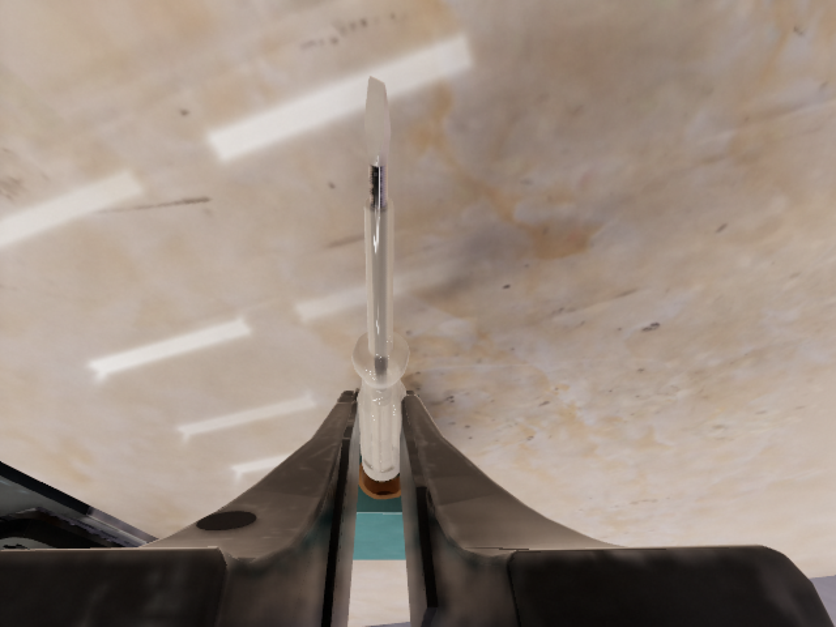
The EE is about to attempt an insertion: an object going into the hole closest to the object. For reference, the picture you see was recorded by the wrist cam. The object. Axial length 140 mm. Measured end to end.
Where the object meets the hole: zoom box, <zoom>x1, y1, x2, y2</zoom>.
<zoom>300, 350, 460, 510</zoom>
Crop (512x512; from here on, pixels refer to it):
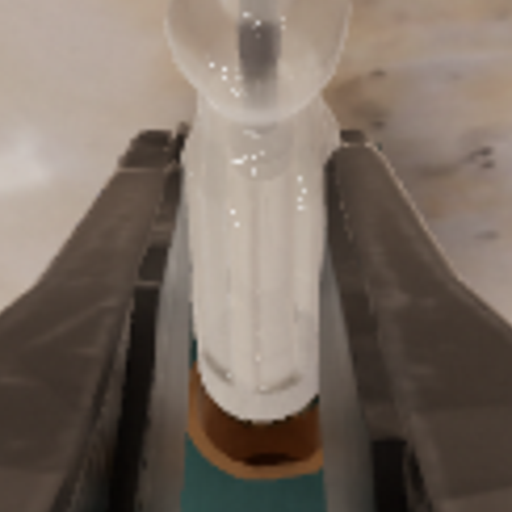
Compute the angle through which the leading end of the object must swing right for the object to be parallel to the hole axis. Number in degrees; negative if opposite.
0
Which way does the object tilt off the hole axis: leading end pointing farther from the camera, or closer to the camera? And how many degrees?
Farther, 5°
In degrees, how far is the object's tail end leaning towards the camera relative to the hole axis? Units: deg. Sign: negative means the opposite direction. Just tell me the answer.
5
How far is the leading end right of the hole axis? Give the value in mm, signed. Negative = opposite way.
0
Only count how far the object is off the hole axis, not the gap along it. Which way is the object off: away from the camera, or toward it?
away
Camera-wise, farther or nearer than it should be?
Farther
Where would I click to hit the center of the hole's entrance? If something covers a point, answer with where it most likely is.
x=268, y=401
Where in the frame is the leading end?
x=264, y=378
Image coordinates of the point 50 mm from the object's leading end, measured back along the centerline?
x=261, y=158
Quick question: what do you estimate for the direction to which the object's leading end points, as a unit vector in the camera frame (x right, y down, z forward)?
[-0.05, 0.64, 0.77]
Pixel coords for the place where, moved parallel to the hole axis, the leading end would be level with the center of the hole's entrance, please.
x=264, y=383
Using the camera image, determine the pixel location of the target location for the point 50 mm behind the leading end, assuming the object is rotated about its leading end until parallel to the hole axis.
x=255, y=117
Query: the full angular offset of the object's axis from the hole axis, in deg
5°
